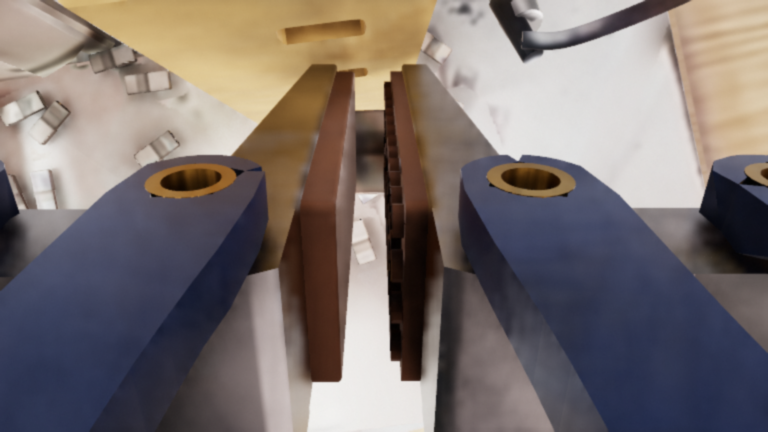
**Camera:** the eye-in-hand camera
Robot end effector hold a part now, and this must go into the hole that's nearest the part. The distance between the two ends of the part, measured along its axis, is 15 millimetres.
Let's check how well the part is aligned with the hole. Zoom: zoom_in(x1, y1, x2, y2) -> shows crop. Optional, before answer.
zoom_in(220, 20, 450, 250)
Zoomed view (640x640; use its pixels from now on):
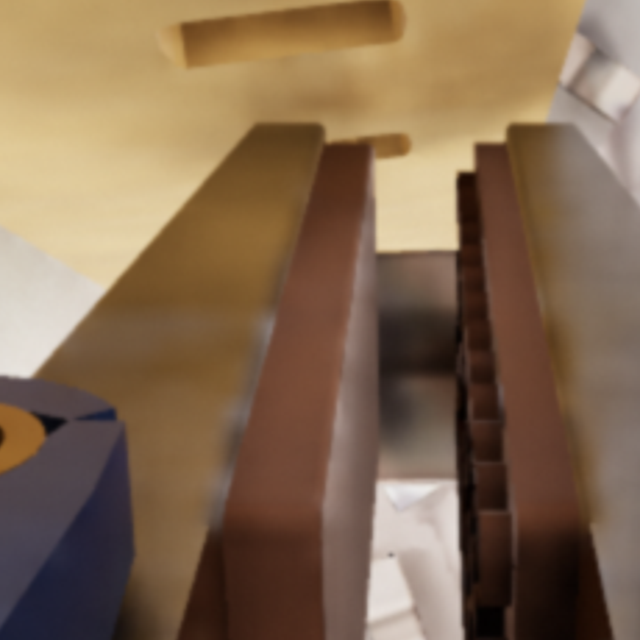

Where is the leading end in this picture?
(412, 253)

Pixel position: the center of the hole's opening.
(322, 154)

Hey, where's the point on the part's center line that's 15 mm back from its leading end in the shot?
(418, 478)

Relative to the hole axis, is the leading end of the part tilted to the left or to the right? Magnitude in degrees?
right, 6°

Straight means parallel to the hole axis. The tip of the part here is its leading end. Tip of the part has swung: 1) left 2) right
2

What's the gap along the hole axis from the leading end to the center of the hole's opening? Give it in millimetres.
7.9 mm

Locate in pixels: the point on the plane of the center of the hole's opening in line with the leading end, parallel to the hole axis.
(396, 134)

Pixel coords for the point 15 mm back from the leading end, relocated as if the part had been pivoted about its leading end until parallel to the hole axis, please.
(441, 477)

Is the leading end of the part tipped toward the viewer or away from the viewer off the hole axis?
away

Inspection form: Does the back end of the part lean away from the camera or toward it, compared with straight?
The back end leans 4° toward the camera.

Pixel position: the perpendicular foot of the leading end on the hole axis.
(337, 270)

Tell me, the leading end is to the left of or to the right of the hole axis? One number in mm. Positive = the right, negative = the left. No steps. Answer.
5.1

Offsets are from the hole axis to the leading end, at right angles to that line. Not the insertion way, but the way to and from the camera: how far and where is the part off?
3.6 mm too close to the camera

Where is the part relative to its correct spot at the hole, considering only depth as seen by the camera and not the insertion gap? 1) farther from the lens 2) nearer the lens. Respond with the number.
2

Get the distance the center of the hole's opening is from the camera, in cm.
11.1 cm

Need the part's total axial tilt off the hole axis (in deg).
7°
